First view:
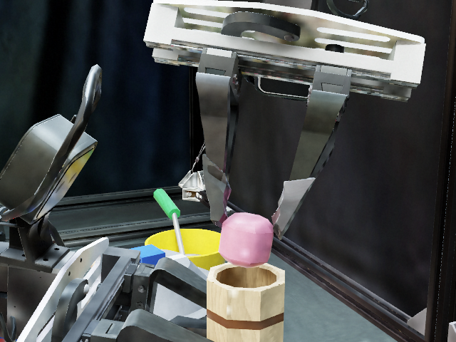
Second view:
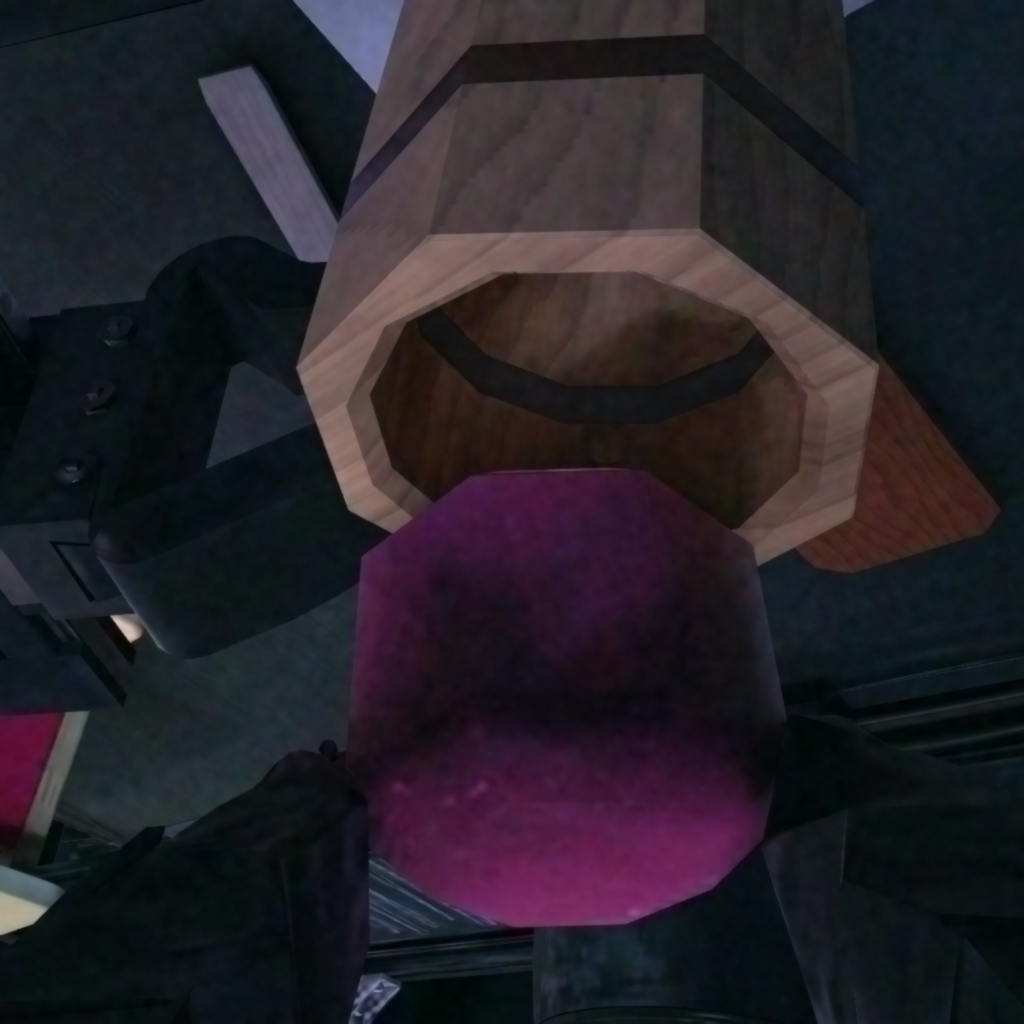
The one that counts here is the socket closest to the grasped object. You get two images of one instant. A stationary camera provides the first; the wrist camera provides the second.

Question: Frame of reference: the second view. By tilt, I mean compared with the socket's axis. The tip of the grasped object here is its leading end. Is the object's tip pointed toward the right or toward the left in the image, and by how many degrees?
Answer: Toward the left, 7°
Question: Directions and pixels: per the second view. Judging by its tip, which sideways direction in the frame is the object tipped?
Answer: Left
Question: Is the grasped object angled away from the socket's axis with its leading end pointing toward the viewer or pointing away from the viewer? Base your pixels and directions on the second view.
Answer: Away
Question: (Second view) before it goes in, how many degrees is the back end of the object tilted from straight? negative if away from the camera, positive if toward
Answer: +5°
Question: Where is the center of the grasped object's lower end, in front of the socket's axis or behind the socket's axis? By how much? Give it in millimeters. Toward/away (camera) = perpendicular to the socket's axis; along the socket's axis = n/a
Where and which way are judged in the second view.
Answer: 2.5 mm behind
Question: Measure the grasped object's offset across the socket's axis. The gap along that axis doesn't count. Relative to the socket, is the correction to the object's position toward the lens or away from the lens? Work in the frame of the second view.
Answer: Toward the lens
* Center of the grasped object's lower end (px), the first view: [243, 261]
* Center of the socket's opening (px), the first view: [246, 274]
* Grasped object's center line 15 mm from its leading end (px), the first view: [247, 235]
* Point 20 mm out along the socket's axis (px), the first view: [247, 240]
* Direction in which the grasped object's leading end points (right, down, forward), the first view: [-0.15, 0.97, 0.18]
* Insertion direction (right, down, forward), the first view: [0.00, 0.97, 0.23]
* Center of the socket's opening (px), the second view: [585, 444]
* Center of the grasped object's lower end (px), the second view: [554, 550]
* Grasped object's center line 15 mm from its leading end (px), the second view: [563, 726]
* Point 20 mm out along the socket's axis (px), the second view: [563, 672]
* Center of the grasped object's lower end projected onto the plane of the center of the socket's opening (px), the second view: [563, 462]
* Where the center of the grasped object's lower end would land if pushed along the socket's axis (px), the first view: [243, 276]
